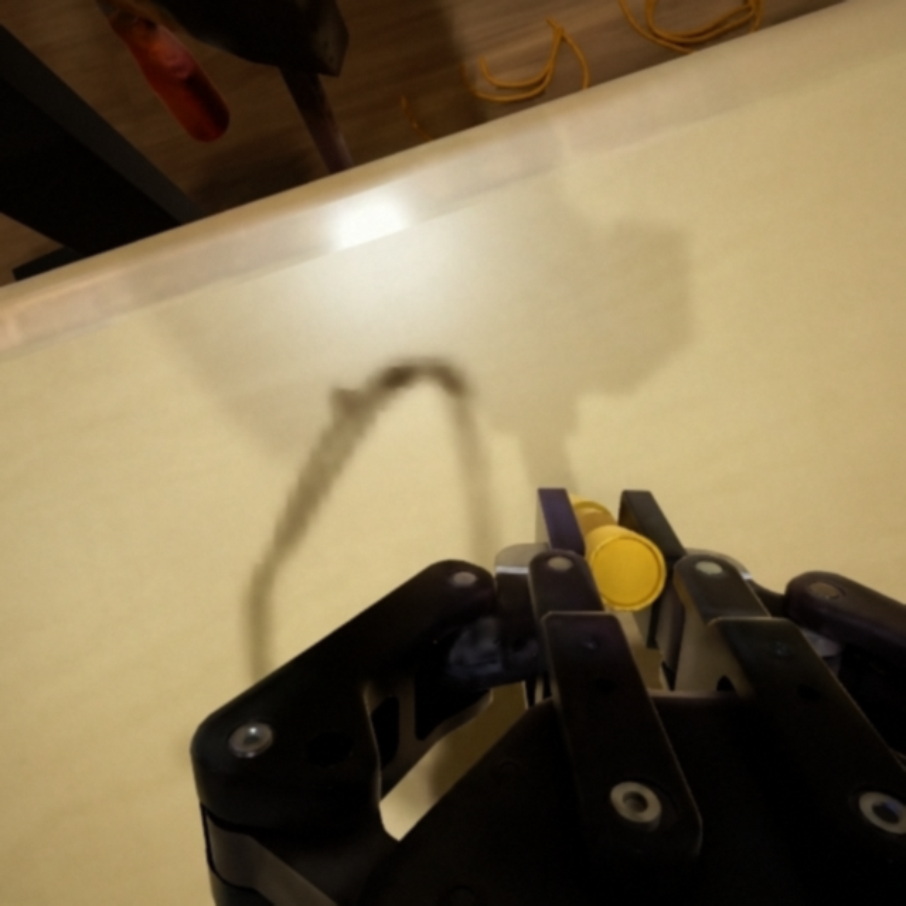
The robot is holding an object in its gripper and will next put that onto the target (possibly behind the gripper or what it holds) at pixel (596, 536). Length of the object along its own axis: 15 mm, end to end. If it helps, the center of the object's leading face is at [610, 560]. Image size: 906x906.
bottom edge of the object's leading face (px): [610, 596]
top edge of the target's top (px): [596, 511]
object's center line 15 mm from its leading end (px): [626, 572]
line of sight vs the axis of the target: 12°
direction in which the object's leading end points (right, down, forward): [0.04, 0.02, 1.00]

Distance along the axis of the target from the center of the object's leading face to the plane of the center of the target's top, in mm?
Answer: Can't tell exactly from nearly end-on: probably 1 to 17 mm. A side view would help.
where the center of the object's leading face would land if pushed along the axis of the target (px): [602, 554]

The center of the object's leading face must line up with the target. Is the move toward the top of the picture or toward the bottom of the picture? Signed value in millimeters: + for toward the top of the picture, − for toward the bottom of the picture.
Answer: 4.1

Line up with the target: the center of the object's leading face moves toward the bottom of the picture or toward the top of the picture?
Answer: up
